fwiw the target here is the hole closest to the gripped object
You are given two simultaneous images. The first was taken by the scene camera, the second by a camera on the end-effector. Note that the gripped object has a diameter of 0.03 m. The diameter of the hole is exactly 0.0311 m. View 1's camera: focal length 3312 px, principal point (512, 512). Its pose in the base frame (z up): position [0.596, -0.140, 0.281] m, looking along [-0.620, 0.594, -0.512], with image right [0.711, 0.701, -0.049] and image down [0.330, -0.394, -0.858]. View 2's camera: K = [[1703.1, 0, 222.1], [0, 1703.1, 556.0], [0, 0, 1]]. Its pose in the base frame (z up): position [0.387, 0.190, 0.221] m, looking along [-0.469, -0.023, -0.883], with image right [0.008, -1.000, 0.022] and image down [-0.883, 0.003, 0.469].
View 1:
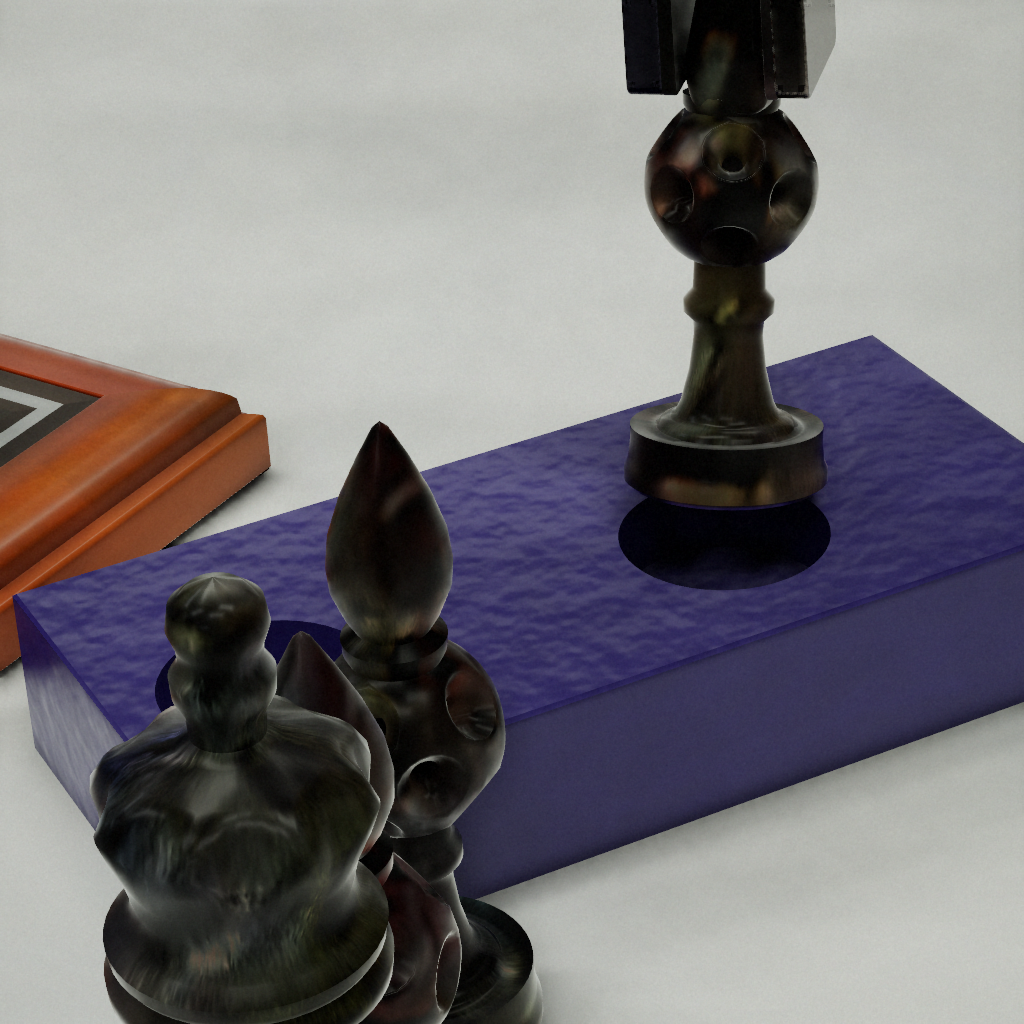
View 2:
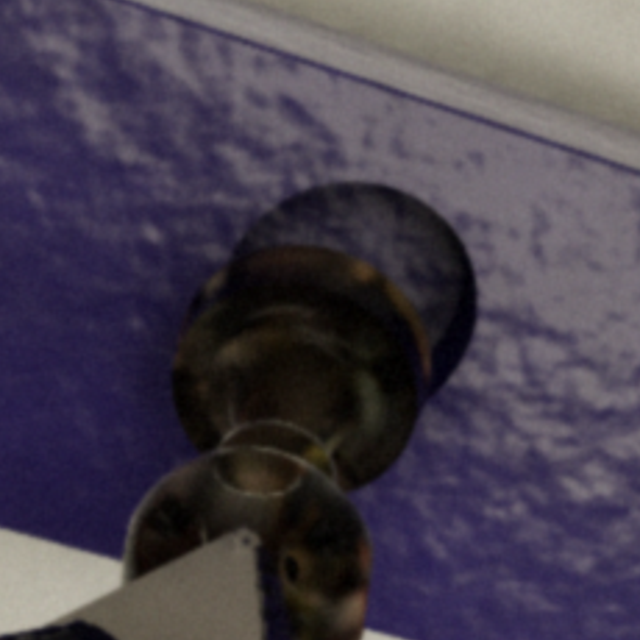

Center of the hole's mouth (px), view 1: (724, 533)
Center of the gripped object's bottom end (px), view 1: (725, 484)
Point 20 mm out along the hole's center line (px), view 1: (722, 414)
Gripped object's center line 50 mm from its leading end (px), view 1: (734, 150)
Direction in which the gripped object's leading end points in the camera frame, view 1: [-0.01, 0.95, 0.30]
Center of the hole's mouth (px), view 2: (347, 309)
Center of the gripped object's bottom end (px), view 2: (305, 357)
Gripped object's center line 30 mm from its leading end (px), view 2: (263, 492)
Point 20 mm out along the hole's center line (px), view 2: (363, 372)
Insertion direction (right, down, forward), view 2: [-0.02, -0.47, 0.88]
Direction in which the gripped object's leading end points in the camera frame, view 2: [0.18, -0.57, 0.80]
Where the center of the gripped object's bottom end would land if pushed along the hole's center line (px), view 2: (303, 343)
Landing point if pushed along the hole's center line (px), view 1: (725, 509)
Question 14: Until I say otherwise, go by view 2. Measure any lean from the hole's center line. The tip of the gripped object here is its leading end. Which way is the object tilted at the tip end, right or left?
Right
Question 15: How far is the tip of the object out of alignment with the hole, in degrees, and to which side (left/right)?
13 degrees, right
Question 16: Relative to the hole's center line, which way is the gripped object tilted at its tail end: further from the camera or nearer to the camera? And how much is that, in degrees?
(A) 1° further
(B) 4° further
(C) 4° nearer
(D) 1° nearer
B
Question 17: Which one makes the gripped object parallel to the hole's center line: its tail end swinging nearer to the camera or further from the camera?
Nearer
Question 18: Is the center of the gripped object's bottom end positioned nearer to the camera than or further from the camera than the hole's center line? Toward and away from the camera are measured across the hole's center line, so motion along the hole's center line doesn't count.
Further
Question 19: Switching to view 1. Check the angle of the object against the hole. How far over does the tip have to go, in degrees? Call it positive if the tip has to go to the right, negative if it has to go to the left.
+2°
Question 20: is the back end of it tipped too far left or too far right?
right
